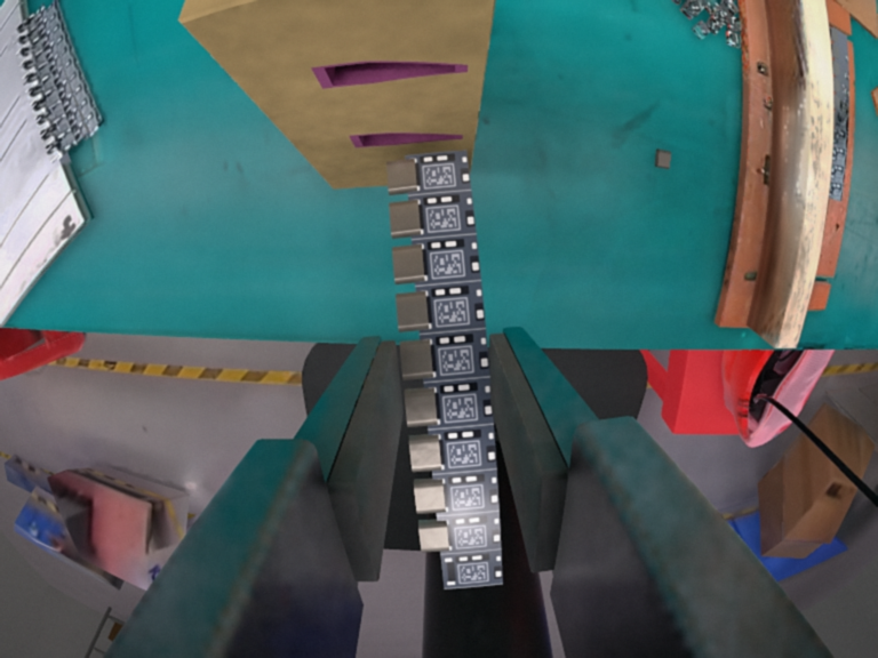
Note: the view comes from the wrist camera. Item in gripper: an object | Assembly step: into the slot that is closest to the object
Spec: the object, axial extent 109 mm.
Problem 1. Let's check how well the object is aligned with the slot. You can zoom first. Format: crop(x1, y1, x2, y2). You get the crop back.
crop(200, 10, 660, 470)
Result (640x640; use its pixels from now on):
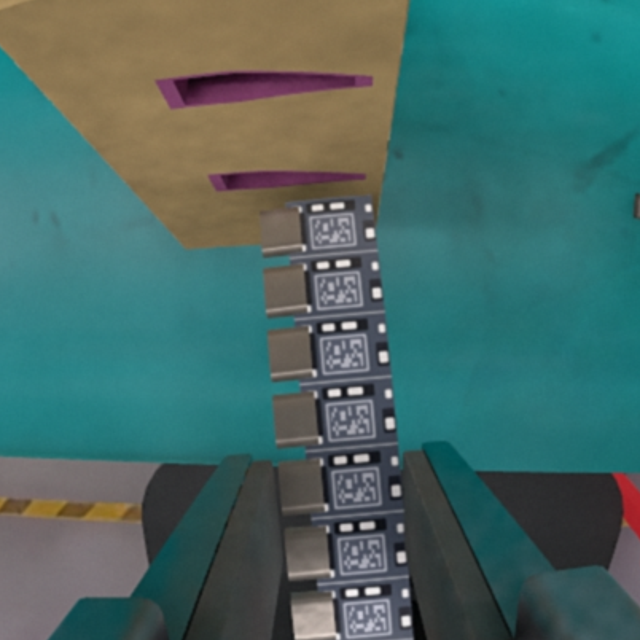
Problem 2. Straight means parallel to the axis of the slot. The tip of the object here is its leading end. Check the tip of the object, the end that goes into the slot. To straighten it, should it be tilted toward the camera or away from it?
Toward the camera
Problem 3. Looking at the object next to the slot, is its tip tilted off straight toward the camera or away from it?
Its tip is tilted off away from the camera.
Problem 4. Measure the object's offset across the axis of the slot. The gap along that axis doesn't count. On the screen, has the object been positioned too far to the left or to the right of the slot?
It has been positioned too far to the right.
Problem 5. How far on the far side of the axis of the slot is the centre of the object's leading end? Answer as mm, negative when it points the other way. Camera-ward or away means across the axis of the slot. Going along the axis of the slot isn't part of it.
-0.6
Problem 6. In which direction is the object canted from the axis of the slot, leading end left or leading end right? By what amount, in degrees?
Left, 5 deg
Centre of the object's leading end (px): (315, 200)
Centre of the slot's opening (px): (287, 178)
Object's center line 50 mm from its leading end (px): (345, 488)
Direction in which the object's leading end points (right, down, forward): [-0.10, -0.99, 0.03]
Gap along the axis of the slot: 4.6 mm
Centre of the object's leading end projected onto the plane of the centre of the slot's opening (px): (315, 177)
